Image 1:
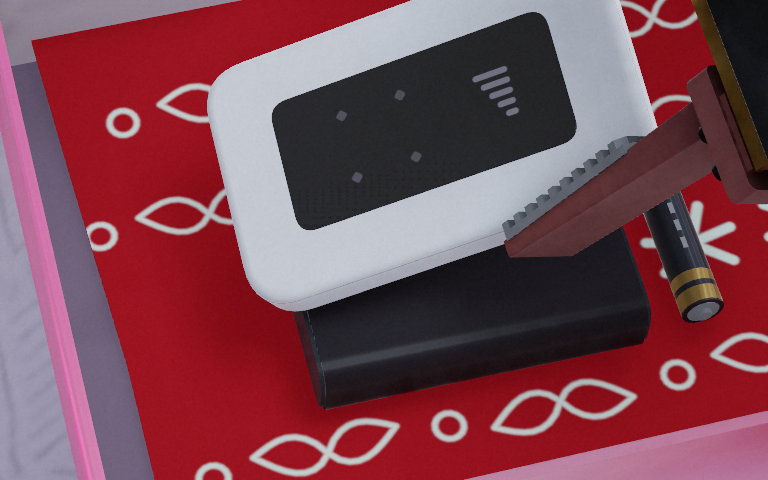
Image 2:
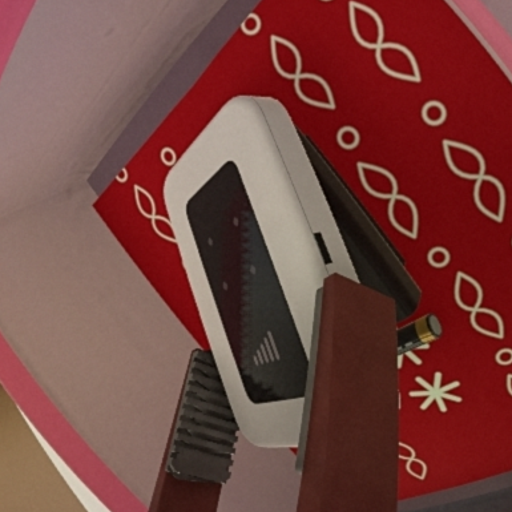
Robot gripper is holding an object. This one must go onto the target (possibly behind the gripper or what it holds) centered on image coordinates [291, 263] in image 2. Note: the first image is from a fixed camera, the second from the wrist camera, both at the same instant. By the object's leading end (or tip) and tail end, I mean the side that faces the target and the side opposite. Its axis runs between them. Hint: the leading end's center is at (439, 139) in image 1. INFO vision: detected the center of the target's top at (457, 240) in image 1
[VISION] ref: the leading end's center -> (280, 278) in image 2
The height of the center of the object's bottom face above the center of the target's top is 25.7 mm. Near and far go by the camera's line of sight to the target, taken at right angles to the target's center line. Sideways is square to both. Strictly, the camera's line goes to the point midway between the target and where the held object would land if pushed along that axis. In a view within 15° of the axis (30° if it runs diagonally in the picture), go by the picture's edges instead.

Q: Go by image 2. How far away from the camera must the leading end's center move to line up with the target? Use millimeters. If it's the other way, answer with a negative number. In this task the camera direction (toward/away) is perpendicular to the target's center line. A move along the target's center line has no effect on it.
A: 12
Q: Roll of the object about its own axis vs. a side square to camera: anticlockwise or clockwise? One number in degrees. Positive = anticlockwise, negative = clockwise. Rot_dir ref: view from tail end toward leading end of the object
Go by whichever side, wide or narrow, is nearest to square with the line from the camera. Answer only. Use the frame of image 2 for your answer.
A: 8
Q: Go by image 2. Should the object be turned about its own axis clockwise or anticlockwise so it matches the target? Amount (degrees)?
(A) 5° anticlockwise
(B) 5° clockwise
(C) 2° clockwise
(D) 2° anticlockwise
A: D
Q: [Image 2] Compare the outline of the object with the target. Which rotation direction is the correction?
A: Counterclockwise
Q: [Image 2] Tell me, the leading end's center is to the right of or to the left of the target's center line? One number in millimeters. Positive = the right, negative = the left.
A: 0
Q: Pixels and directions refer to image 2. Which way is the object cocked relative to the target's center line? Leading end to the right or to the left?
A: right
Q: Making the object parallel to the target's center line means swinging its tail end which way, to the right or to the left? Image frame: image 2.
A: right
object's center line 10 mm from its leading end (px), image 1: (426, 126)
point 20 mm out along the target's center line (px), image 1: (462, 193)
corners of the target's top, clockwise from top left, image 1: (266, 180), (587, 119), (652, 302), (317, 370)
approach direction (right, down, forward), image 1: [-0.03, 0.53, 0.85]
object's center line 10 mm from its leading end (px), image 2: (254, 285)
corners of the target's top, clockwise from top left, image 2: (183, 212), (273, 132), (413, 317), (303, 366)
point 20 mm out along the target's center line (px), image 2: (267, 291)
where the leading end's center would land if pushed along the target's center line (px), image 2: (311, 242)
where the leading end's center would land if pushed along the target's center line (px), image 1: (433, 201)
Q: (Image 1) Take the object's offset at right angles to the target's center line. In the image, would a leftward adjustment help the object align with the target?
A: No
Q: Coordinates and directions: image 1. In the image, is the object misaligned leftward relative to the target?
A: Yes
